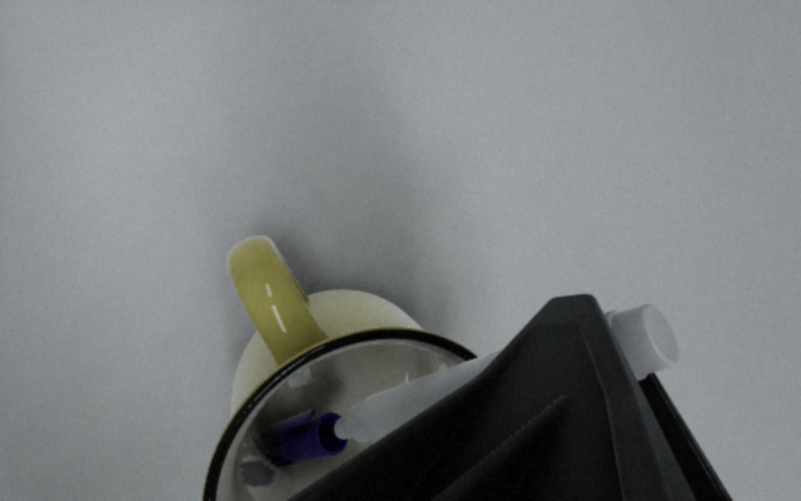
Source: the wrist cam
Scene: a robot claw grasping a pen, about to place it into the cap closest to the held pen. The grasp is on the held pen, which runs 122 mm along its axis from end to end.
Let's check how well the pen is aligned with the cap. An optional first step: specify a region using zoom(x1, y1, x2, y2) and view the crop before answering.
zoom(310, 350, 440, 480)
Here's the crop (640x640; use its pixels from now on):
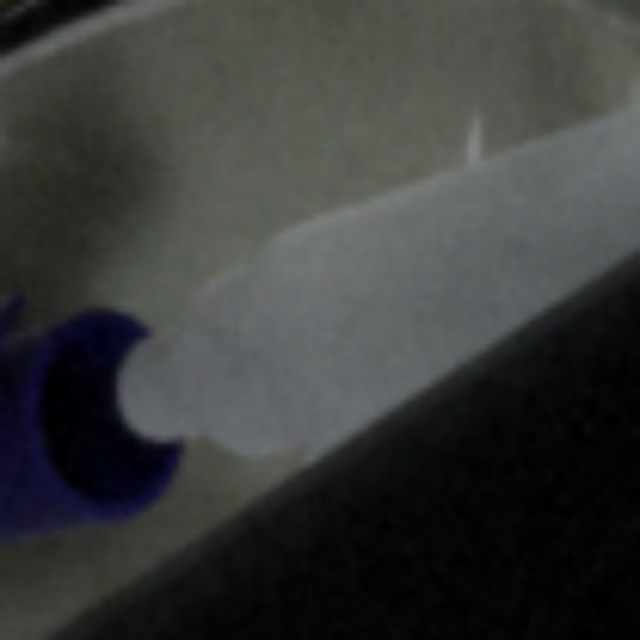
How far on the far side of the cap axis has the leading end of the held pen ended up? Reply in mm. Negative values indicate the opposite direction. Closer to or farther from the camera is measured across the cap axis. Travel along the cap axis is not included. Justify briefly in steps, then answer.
Leading end at (105, 404), cap at (109, 412)
Gap along the axis ≈ 5.5 mm
Pushed straight in, it lands at (63, 416)
Its miss has a component of 46.3 px towards the camera
Scale that way ≈ 10.67 px/mm
Offset = 46.3 / 10.67 = 4.3 mm
Answer: -4.3
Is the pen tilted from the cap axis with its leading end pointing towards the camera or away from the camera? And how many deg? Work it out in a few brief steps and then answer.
If it were straight, the pen would be seen about 37° from end-on
It's seen about 32° from end-on
Its back end leans 37 - 32 = 5° towards the camera, so its leading end points away from the camera
Answer: 5° away
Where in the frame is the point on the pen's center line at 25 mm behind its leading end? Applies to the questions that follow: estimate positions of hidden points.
(298, 347)
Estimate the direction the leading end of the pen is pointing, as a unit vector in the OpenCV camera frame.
[-0.63, 0.42, 0.66]
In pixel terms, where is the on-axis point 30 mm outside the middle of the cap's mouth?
(363, 342)
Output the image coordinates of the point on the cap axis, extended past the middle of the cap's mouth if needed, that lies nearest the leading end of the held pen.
(151, 400)
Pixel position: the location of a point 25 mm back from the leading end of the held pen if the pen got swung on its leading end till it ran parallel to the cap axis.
(321, 344)
